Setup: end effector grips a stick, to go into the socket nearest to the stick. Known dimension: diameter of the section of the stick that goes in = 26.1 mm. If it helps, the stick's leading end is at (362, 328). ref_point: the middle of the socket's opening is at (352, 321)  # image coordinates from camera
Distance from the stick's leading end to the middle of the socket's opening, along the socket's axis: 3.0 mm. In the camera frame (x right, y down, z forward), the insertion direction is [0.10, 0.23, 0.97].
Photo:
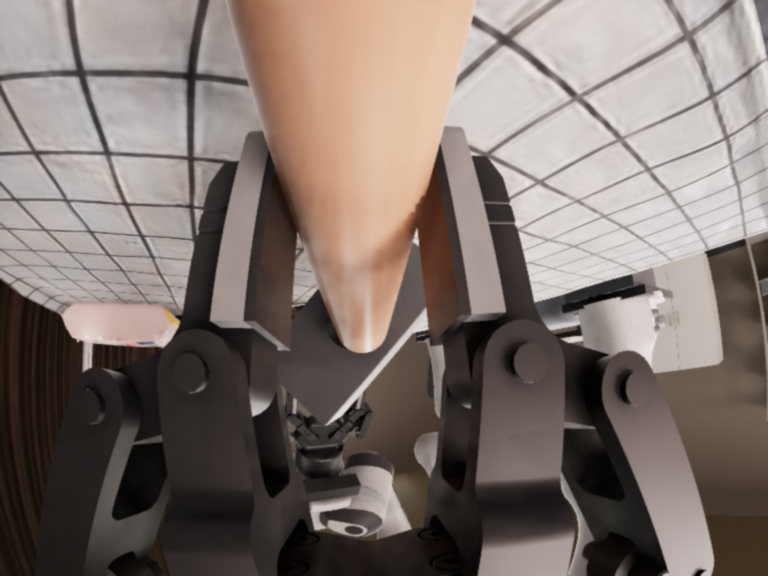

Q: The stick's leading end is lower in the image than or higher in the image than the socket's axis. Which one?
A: lower

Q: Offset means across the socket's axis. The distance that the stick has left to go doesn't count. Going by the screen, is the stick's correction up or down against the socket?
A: The correction is up on the screen.
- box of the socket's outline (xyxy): [325, 293, 380, 349]

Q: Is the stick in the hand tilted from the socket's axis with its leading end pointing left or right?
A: left

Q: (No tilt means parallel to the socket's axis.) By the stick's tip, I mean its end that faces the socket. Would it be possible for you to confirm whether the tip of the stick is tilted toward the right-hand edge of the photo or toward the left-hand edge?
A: It is tilted toward the left-hand edge.
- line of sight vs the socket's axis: 13.5 degrees

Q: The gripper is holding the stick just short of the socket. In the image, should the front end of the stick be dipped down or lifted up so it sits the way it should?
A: up
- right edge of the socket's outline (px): (380, 321)
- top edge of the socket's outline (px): (352, 293)
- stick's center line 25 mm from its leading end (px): (361, 316)
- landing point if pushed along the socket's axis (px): (362, 328)
